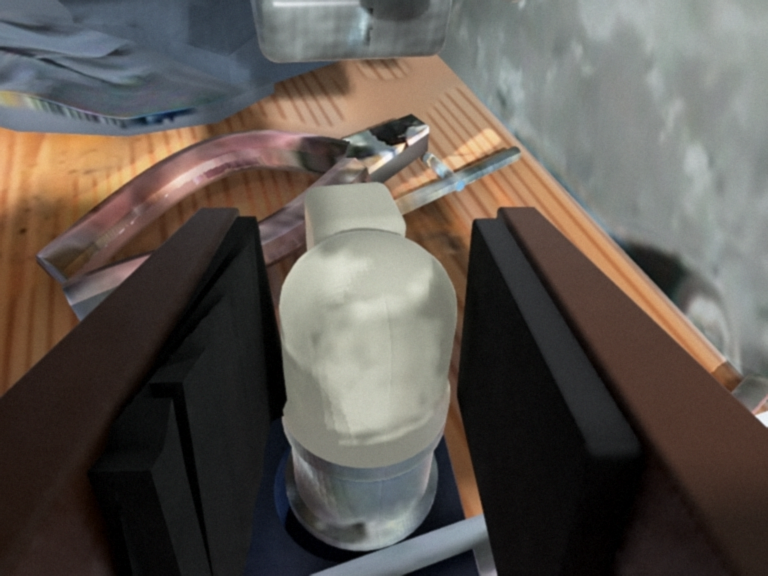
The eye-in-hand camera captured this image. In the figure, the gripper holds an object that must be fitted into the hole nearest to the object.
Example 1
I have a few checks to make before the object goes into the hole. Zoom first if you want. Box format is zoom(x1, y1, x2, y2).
zoom(170, 136, 610, 576)
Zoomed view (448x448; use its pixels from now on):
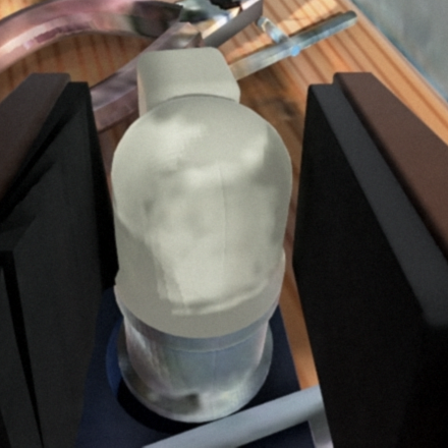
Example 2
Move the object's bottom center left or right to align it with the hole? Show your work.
Bottom at (195, 345), hole at (182, 353)
Gap along the axis ≈ 7.5 mm
Pushed straight in, it lands at (193, 362)
Its miss has a component of 12.3 px right
Scale that way ≈ 5.93 px/mm
Offset = 12.3 / 5.93 = 2.1 mm
Answer: left
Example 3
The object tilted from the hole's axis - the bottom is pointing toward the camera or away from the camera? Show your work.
Bottom at (195, 345)
30 mm back along its center line: (200, 209)
If it were straight, that would be at (203, 242)
The difference has a component of 35.0 px away from the camera
At about 7.02 px/mm, that's 35.0 / 7.02 = 5.0 mm
Its upper end leans asin(5.0 / 30) = 10° that way, so its bottom points toward the camera
Answer: toward
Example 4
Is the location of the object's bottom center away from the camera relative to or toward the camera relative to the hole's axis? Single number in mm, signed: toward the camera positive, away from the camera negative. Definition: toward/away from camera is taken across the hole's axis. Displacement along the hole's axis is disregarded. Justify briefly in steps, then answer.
Bottom at (195, 345), hole at (182, 353)
Gap along the axis ≈ 7.5 mm
Pushed straight in, it lands at (193, 362)
Its miss has a component of 9.3 px toward the camera
Scale that way ≈ 5.92 px/mm
Offset = 9.3 / 5.92 = 1.6 mm
Answer: 1.6
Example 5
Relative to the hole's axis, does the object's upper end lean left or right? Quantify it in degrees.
left, 1 degree
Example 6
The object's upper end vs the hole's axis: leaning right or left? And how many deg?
left, 1 degree
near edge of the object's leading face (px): (191, 422)
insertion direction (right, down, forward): [-0.06, 0.66, 0.75]
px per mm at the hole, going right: 5.9
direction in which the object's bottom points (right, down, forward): [-0.05, 0.78, 0.63]
